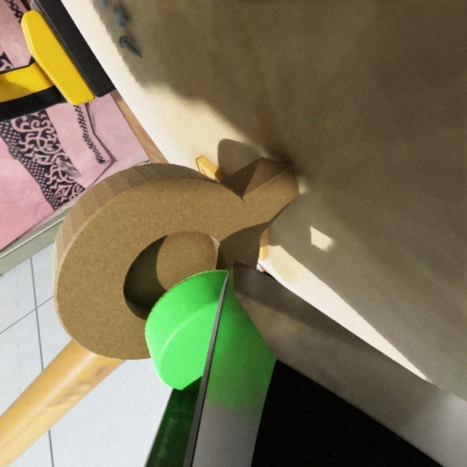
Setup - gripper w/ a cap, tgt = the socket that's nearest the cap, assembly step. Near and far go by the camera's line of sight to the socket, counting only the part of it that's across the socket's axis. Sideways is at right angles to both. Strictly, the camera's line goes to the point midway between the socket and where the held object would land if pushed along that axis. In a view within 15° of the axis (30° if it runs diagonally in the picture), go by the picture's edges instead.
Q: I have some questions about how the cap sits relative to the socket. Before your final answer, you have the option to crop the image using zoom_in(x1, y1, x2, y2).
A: zoom_in(90, 180, 320, 410)
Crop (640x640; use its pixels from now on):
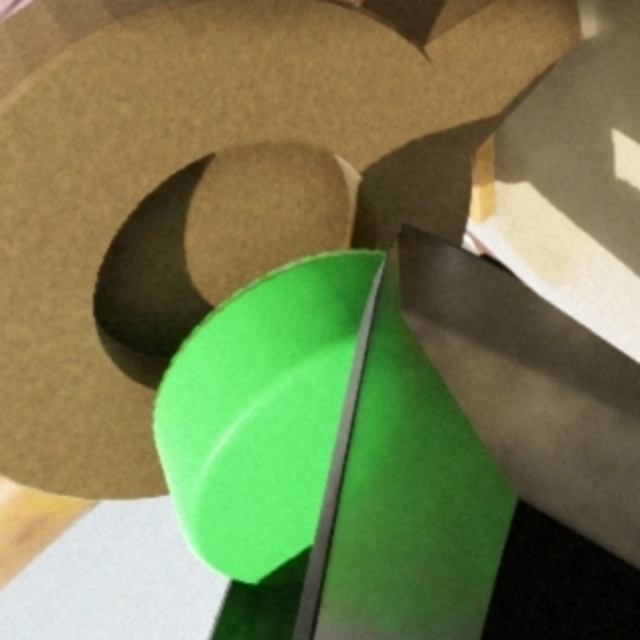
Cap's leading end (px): (313, 378)
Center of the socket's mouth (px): (250, 274)
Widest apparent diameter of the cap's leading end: 324 px
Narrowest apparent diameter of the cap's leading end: 201 px
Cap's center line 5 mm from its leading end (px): (332, 413)
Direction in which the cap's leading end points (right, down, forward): [-0.47, -0.46, 0.76]
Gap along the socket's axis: 13.7 mm
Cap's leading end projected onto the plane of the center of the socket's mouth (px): (262, 305)
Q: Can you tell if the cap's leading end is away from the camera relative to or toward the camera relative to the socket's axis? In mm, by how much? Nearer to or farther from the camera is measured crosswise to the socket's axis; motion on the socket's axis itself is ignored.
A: Away, 5.2 mm
